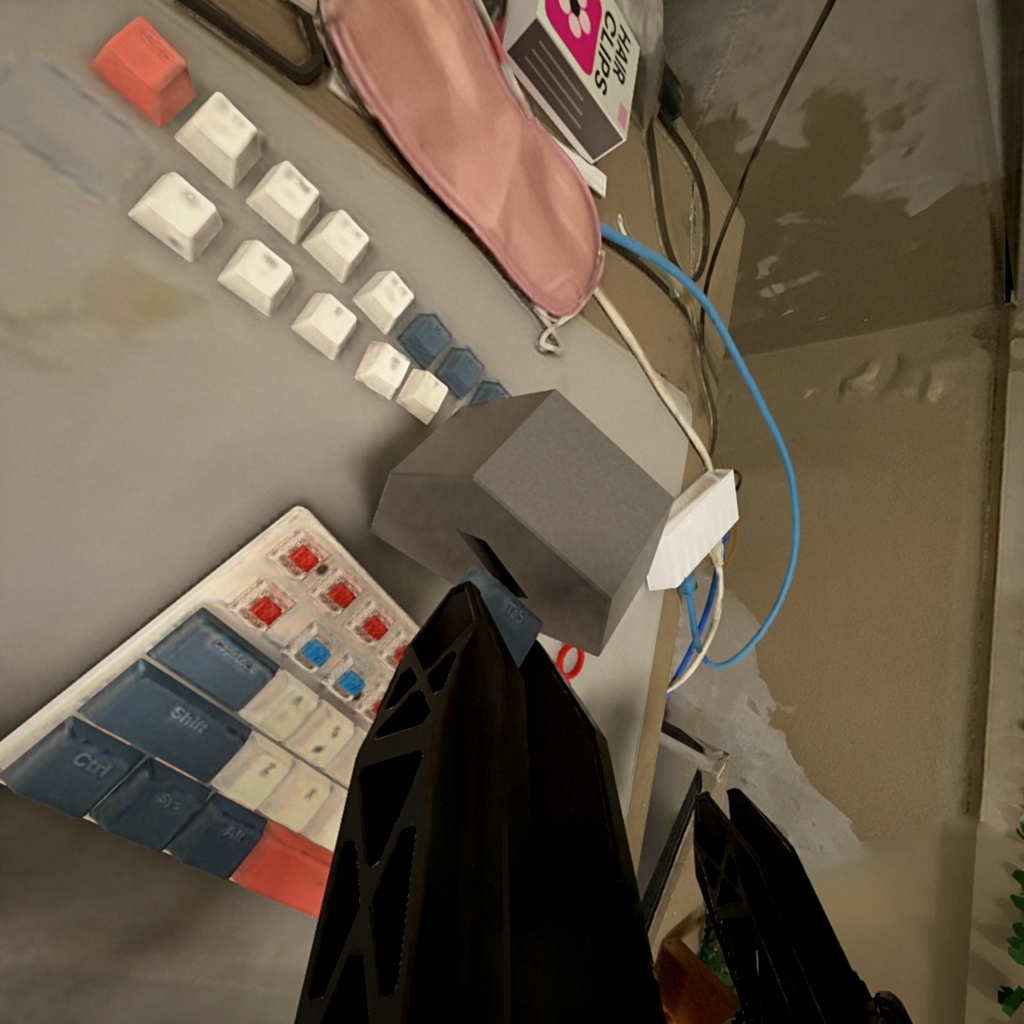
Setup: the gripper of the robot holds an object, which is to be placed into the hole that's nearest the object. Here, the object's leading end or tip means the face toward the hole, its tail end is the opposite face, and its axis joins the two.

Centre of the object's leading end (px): (513, 595)
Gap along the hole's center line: 4 mm
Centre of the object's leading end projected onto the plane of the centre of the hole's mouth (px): (523, 583)
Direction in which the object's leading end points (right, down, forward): [0.55, -0.77, 0.32]
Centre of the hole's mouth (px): (495, 567)

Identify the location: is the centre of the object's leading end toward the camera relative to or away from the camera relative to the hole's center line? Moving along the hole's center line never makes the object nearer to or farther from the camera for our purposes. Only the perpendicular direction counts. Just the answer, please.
Toward

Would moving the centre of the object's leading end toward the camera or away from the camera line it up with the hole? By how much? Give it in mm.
5 mm away
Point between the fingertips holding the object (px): (500, 617)
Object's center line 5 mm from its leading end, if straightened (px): (502, 610)
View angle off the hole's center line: 72°
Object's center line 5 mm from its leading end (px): (503, 611)

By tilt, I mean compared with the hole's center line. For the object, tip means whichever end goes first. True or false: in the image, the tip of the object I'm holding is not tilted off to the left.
False

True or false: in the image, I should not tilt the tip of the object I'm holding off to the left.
True

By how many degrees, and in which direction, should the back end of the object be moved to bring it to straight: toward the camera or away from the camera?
7°, toward the camera
